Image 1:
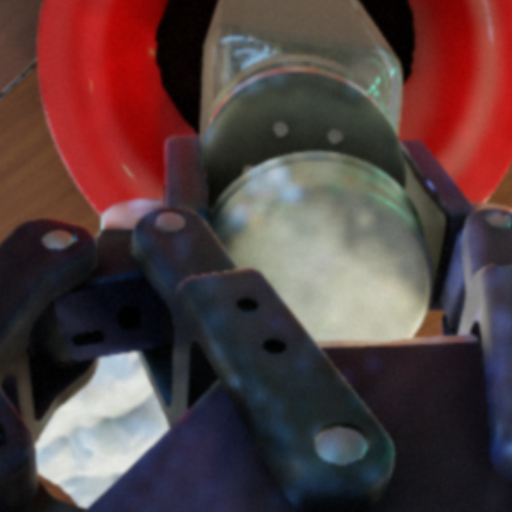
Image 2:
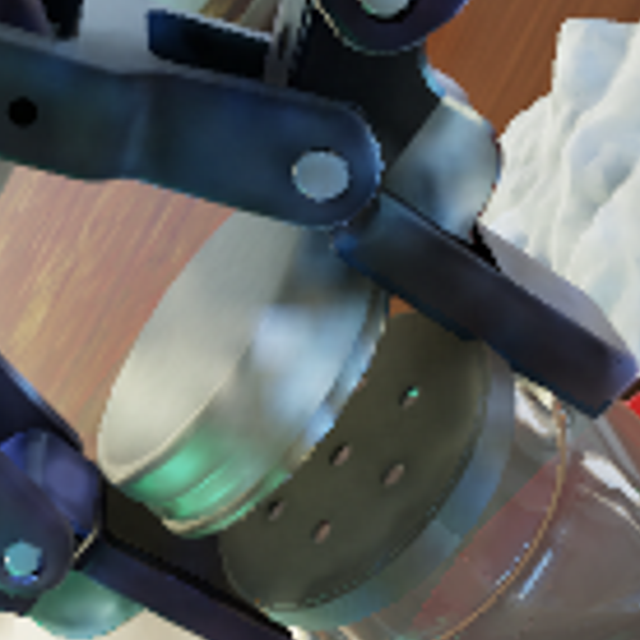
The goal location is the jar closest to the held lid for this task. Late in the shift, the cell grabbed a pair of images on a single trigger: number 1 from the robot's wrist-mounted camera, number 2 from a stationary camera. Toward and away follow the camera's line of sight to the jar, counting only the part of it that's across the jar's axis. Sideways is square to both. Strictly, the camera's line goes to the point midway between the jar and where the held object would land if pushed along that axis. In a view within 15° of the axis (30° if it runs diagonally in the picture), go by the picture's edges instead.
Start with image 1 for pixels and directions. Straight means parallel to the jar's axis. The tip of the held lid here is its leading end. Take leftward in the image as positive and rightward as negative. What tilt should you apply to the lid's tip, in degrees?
-4°
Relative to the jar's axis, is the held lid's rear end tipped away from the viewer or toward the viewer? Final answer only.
away
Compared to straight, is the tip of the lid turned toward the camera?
Yes
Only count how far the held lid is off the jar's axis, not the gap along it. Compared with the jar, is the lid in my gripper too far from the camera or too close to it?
It's too far from the camera.
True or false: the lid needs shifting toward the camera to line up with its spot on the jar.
True
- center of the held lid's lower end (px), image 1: (314, 259)
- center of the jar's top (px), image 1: (303, 180)
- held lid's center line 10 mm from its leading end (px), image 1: (322, 288)
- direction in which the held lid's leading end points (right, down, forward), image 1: [-0.01, -0.41, 0.91]
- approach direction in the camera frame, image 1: [0.08, -0.31, 0.95]
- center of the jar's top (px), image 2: (338, 452)
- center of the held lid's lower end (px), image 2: (271, 382)
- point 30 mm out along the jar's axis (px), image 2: (138, 312)
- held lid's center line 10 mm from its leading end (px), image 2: (205, 341)
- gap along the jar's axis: 5 mm
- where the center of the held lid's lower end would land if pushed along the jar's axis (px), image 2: (300, 403)
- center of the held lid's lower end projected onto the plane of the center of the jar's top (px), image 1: (312, 248)
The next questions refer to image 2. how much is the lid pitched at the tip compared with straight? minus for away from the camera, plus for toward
+7°
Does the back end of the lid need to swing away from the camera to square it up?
No
